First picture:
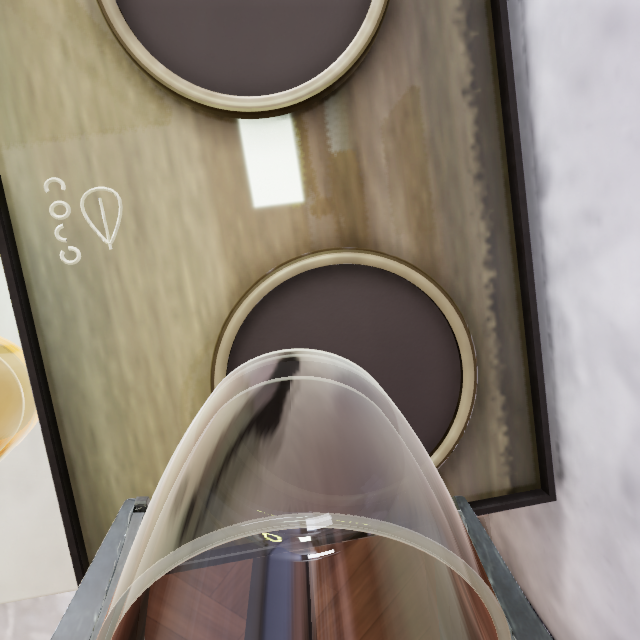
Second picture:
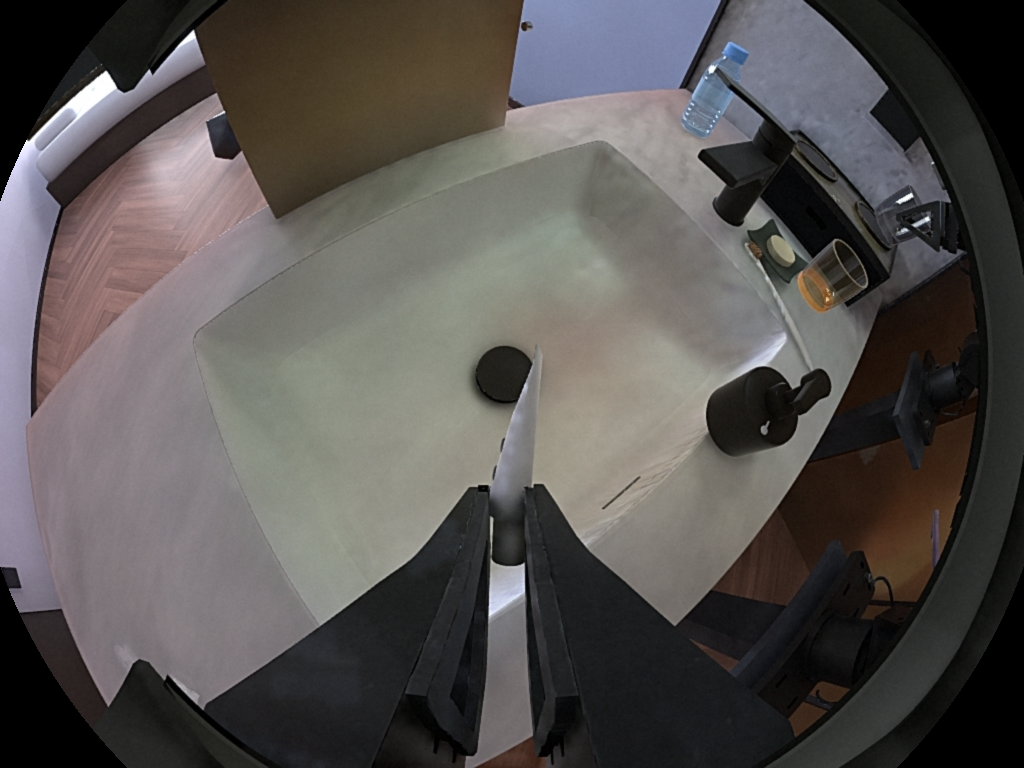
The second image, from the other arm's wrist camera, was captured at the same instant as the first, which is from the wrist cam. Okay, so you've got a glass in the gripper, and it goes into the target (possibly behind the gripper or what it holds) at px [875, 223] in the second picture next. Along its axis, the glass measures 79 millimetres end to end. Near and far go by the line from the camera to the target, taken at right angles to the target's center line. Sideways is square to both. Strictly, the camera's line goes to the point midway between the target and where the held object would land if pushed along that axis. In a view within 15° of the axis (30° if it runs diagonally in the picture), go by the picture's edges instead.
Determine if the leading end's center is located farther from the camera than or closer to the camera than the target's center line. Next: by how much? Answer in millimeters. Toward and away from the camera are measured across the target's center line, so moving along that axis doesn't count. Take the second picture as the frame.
17.5 mm closer
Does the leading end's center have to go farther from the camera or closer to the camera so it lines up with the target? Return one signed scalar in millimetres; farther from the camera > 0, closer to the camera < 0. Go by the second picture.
17.5
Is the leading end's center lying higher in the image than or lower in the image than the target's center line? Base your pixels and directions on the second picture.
Lower
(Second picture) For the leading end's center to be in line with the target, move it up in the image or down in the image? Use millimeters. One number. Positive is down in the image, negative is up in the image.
-12.2
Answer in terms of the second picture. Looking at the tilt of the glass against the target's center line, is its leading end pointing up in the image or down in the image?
Up
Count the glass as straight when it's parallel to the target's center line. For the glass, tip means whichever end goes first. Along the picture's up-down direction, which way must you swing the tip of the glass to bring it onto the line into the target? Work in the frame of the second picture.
Downward
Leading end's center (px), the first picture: (298, 437)
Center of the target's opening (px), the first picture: (346, 384)
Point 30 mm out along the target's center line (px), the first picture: (358, 413)
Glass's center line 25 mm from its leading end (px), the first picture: (300, 487)
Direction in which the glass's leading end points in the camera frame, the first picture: [-0.06, -0.32, 0.95]
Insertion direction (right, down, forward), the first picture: [-0.06, -0.15, 0.99]
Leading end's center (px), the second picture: (884, 226)
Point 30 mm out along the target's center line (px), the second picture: (887, 213)
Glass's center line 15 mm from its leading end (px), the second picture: (891, 223)
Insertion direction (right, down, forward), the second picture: [-0.12, 0.32, 0.94]
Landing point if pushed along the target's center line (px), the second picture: (878, 231)
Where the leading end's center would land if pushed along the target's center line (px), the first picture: (297, 421)
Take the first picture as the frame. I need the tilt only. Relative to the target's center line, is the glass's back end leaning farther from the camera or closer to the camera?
Farther
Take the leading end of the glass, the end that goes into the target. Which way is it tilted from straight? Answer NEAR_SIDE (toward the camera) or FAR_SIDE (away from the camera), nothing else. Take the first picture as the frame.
NEAR_SIDE
